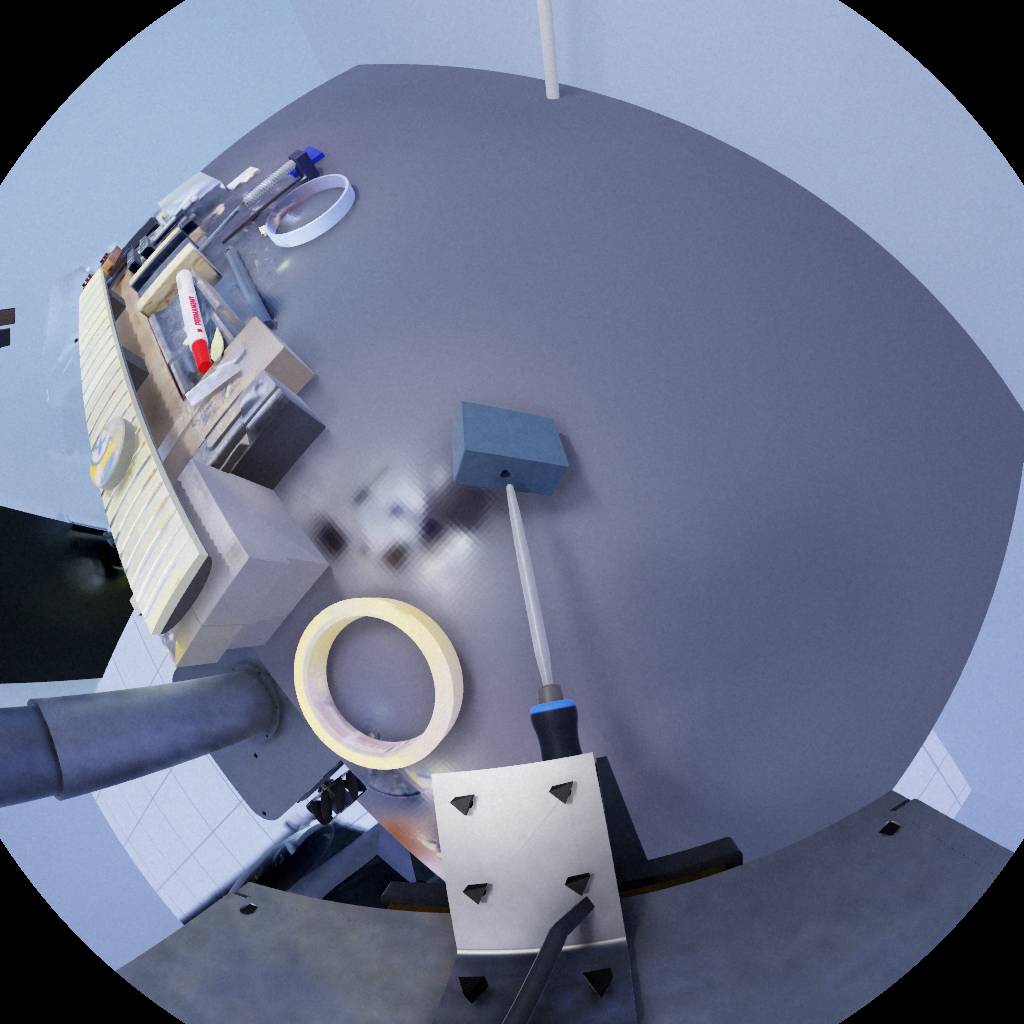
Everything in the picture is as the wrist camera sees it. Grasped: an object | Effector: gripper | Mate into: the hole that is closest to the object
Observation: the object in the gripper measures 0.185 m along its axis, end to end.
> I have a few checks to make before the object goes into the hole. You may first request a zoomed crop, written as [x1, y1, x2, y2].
[430, 450, 540, 560]
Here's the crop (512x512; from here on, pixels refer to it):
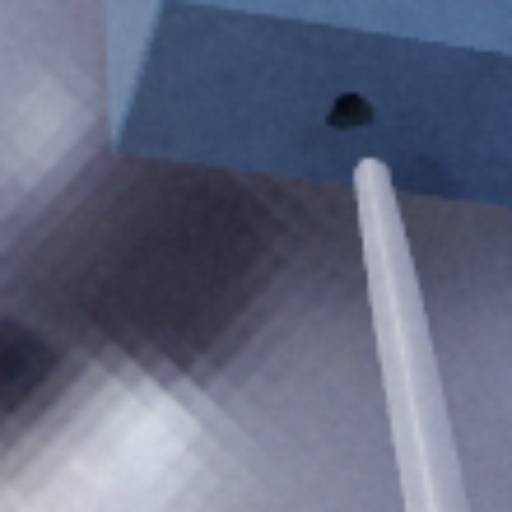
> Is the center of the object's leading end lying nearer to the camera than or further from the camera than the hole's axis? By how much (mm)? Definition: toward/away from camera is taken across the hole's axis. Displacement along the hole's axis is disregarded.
Nearer, 0.6 mm
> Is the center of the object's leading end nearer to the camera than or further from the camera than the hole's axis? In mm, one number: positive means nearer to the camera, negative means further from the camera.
0.6
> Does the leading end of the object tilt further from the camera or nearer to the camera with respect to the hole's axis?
Nearer
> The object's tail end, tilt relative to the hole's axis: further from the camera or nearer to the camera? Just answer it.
Further
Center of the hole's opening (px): [354, 112]
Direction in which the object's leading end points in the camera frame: [-0.17, -0.86, 0.48]
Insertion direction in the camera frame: [-0.13, -0.75, 0.64]
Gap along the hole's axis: 8.8 mm
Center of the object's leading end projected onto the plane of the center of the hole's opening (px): [358, 108]
